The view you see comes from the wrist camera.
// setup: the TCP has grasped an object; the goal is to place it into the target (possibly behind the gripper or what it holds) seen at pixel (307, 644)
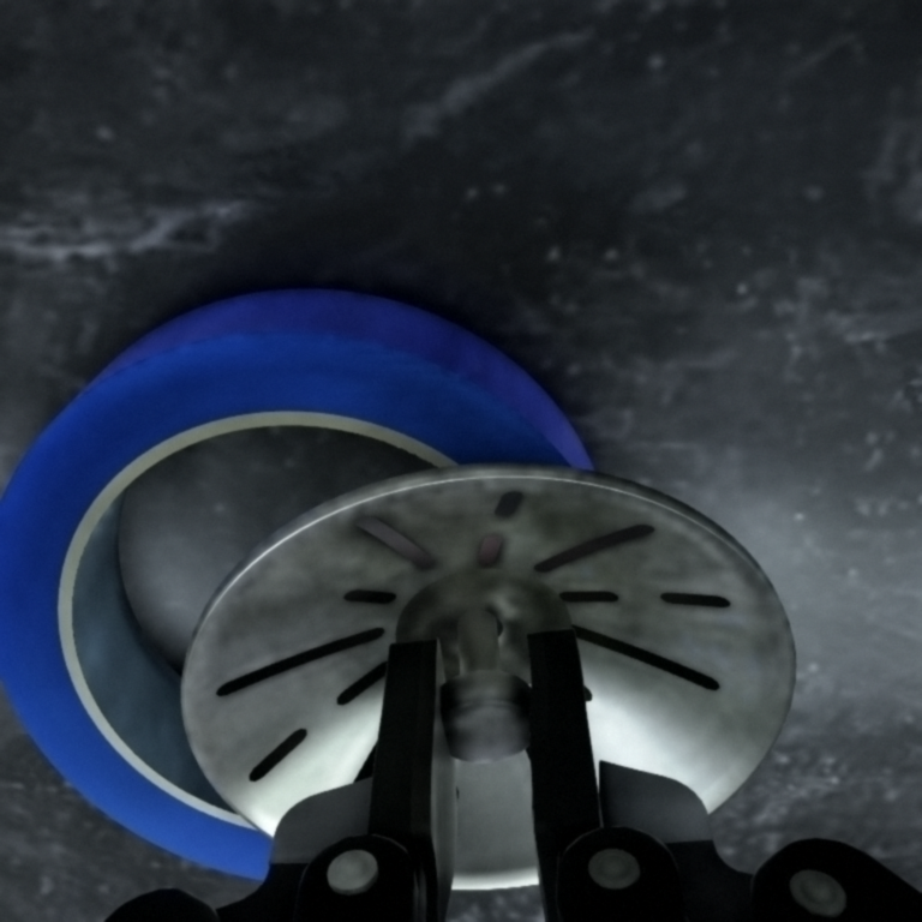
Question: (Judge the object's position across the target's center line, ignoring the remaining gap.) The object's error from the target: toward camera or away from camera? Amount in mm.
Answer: Toward camera, 11.4 mm.

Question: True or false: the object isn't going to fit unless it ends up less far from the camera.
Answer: False

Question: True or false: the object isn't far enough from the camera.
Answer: True

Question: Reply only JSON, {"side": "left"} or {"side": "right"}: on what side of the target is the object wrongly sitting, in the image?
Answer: {"side": "right"}

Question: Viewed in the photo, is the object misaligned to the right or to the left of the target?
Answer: Right

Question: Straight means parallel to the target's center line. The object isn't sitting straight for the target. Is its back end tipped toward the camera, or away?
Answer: Away

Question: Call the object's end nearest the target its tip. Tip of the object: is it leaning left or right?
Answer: Left.
